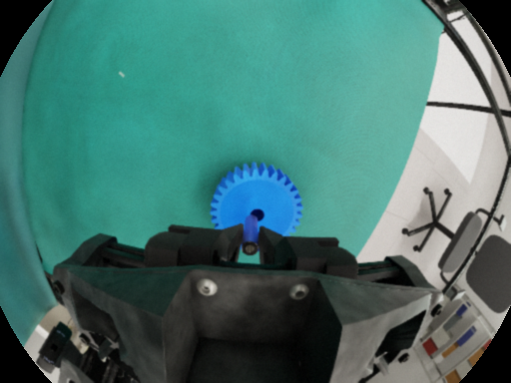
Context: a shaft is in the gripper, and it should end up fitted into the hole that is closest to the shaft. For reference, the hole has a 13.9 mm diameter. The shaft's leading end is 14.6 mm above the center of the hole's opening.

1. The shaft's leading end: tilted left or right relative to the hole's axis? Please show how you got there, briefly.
Leading end at (251, 220)
50 mm back along its center line: (250, 246)
If it were straight, that would be at (253, 254)
The difference has a component of 2.7 px left
At about 1.38 px/mm, that's 2.7 / 1.38 = 2.0 mm
Its tail end leans asin(2.0 / 50) = 2° that way, so its leading end points right
Answer: right
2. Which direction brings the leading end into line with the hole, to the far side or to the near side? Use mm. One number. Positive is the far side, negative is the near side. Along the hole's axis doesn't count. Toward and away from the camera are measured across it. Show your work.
Leading end at (251, 220), hole at (257, 215)
Gap along the axis ≈ 14.6 mm
Pushed straight in, it lands at (250, 213)
Its miss has a component of 2.3 px to the near side
Scale that way ≈ 0.86 px/mm
Offset = 2.3 / 0.86 = 2.7 mm
Answer: 2.7
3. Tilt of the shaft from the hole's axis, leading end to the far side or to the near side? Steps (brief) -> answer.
Leading end at (251, 220)
50 mm back along its center line: (250, 246)
If it were straight, that would be at (253, 254)
The difference has a component of 7.4 px to the near side
At about 1.06 px/mm, that's 7.4 / 1.06 = 7.0 mm
Its tail end leans asin(7.0 / 50) = 8° that way, so its leading end points to the far side
Answer: far side
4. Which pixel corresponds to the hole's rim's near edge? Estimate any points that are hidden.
(256, 209)
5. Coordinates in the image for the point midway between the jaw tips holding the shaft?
(250, 237)
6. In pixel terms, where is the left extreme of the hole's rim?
(250, 215)
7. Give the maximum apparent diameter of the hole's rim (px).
13 px
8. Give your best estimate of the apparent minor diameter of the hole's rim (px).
12 px
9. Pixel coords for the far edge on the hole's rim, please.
(257, 221)
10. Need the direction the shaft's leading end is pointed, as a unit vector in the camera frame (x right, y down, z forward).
[0.00, -0.23, 0.97]
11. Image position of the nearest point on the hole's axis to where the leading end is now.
(258, 222)
